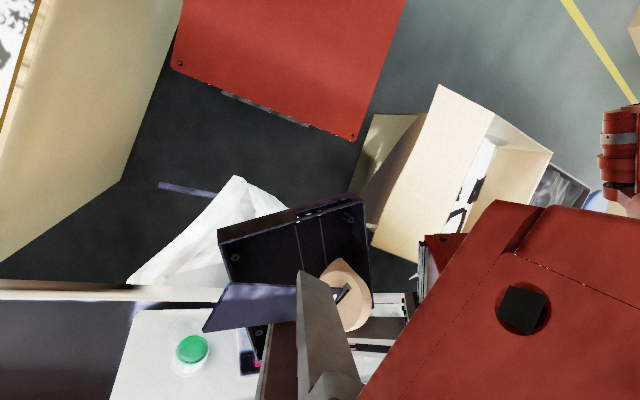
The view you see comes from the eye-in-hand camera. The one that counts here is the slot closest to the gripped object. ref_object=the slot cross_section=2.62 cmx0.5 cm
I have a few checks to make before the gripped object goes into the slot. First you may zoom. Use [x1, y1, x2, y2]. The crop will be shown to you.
[260, 250, 360, 350]
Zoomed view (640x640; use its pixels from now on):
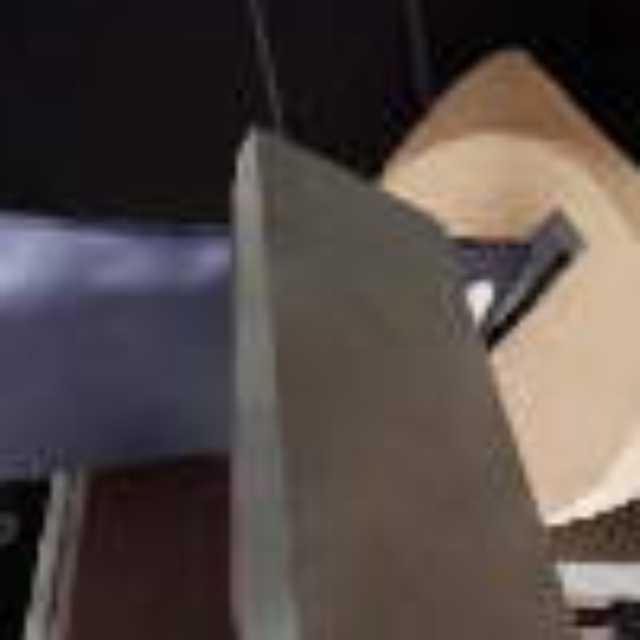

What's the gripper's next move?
Turn the gripped object 12° clockwise, as seen from its tail end. Then push it straight in.

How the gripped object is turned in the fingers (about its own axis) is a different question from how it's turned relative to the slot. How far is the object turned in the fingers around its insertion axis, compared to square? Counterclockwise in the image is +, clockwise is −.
5°

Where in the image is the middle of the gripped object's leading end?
[484, 328]

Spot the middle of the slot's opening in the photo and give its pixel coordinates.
[485, 323]

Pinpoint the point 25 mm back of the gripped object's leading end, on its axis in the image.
[373, 335]

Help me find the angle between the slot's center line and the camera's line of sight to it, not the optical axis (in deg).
28

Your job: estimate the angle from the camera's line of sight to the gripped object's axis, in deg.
27

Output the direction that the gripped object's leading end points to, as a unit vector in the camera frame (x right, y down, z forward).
[0.51, 0.30, 0.80]

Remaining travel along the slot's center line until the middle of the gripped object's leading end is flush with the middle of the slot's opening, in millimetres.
0.2 mm
